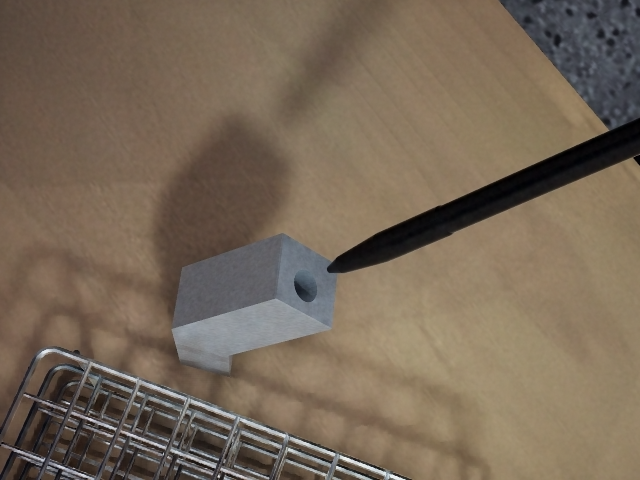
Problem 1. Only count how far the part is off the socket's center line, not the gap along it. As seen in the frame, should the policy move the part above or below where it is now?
Below
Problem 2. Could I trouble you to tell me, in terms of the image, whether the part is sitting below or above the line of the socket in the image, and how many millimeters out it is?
Above, 2 mm
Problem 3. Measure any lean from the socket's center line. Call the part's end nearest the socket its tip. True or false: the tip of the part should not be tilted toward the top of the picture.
False
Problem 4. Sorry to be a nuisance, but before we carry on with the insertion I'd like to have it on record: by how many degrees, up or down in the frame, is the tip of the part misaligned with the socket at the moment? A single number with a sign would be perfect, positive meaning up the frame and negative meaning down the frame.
-5.0°
